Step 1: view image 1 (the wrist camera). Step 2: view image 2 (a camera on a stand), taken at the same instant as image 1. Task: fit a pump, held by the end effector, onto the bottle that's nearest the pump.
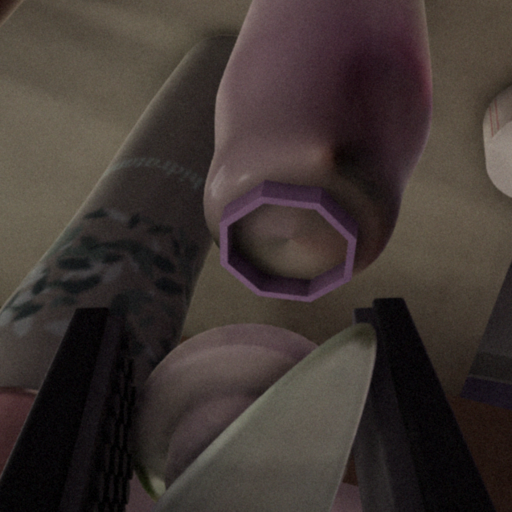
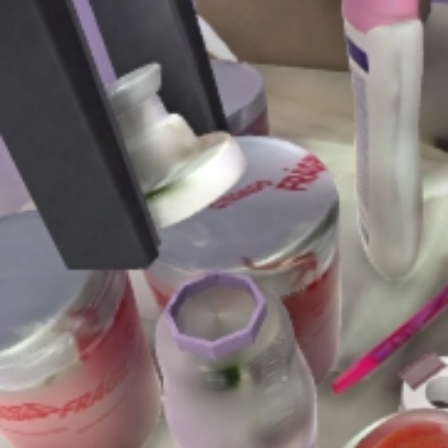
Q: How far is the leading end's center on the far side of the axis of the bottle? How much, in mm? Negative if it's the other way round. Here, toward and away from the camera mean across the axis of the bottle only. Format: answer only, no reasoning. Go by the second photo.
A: 0
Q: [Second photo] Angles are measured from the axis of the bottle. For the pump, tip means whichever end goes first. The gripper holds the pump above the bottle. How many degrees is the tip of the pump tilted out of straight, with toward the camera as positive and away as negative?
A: +19°
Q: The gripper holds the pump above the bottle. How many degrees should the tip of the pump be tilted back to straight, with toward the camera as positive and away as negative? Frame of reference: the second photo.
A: -19°
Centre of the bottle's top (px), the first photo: (287, 253)
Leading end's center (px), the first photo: (249, 416)
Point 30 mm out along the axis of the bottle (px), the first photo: (257, 386)
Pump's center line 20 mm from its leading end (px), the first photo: (241, 507)
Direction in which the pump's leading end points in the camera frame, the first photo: [-0.09, -0.29, 0.95]
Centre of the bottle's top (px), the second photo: (213, 305)
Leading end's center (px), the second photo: (183, 196)
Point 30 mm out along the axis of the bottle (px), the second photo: (190, 215)
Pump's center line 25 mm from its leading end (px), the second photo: (124, 95)
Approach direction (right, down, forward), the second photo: [0.25, 0.78, 0.57]
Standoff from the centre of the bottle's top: 36 mm
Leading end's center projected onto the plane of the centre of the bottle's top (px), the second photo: (213, 305)
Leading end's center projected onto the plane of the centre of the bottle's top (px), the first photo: (286, 252)
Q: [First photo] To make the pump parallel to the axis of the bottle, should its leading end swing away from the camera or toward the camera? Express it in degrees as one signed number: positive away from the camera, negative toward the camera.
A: -24
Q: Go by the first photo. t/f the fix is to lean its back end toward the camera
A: false
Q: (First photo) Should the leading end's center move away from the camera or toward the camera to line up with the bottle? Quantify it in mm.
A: 0 mm
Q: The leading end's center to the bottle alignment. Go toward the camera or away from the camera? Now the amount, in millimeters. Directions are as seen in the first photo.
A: 0 mm
